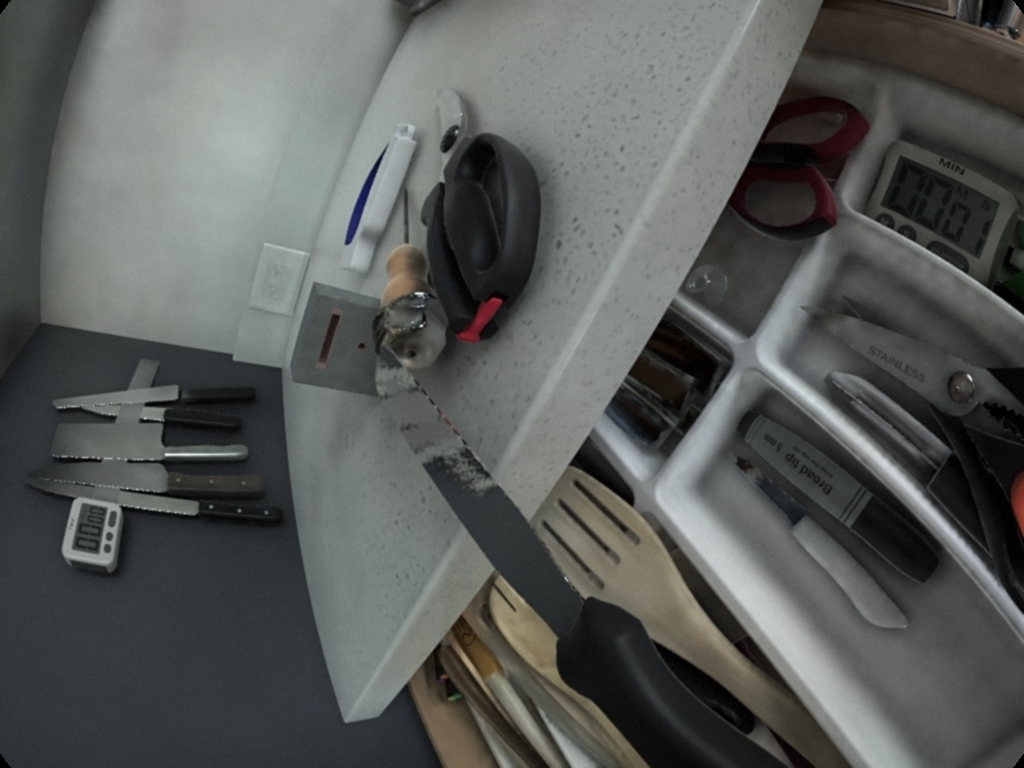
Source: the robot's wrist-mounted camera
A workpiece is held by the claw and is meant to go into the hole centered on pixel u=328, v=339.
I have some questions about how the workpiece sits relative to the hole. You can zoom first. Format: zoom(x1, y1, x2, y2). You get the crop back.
zoom(200, 180, 560, 540)
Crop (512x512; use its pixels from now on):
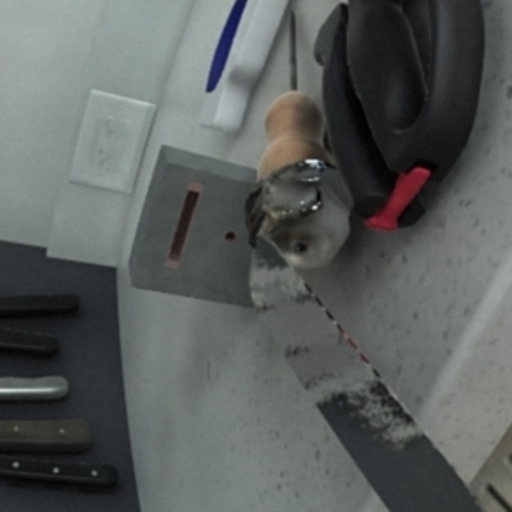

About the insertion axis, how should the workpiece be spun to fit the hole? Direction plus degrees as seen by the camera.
CW 12°

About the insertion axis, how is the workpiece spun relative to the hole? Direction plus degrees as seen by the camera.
CCW 12°

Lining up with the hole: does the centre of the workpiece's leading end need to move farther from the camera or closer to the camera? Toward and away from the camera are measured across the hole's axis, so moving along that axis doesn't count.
Farther

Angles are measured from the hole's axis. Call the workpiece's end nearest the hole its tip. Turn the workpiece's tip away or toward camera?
away

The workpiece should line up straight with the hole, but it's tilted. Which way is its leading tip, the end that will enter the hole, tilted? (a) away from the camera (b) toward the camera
b

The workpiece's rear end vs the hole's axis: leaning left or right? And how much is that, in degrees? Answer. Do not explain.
4° right

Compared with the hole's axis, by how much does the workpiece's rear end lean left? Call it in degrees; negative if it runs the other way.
-4
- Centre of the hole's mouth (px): (183, 226)
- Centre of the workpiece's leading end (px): (252, 260)
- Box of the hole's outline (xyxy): [167, 189, 200, 261]
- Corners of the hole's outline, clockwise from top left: (188, 189), (200, 192), (178, 261), (167, 259)
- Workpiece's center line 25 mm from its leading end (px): (279, 300)
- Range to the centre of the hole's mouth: 27.0 cm
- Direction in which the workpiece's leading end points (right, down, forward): [-0.56, -0.53, 0.63]
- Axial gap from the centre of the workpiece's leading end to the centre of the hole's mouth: 59.5 mm
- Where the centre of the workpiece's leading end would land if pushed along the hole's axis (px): (220, 200)
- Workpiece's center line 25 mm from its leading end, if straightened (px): (271, 295)
